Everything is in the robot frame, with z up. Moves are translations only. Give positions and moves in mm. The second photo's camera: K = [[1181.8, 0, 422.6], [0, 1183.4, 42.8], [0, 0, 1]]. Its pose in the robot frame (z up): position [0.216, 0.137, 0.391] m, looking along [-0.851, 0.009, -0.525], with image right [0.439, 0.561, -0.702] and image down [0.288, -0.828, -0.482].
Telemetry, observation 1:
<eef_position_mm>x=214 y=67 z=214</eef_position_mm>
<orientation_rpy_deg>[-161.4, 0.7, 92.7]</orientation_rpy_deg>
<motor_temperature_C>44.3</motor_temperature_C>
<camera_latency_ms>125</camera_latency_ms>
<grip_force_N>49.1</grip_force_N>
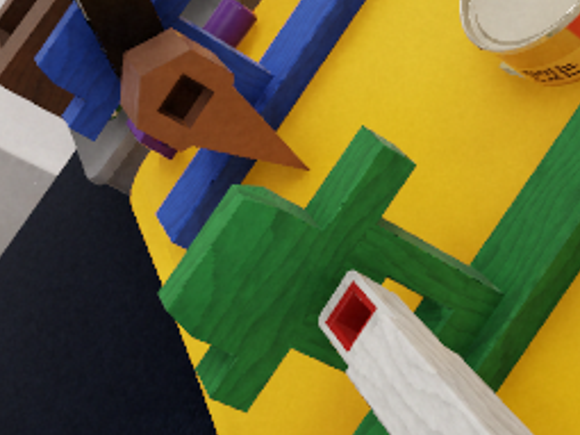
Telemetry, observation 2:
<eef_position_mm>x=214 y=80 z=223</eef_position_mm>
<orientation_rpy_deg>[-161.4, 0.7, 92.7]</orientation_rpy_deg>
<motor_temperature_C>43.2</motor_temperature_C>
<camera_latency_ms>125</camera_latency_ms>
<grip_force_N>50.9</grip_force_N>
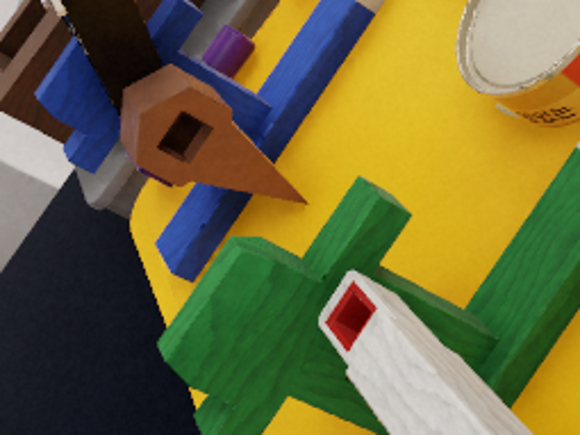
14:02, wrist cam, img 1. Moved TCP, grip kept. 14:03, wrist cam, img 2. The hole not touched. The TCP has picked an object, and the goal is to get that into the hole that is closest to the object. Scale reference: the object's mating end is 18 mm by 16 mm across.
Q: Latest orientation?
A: [-161.4, 0.7, 92.7]

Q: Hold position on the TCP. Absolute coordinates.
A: x=214 y=80 z=223
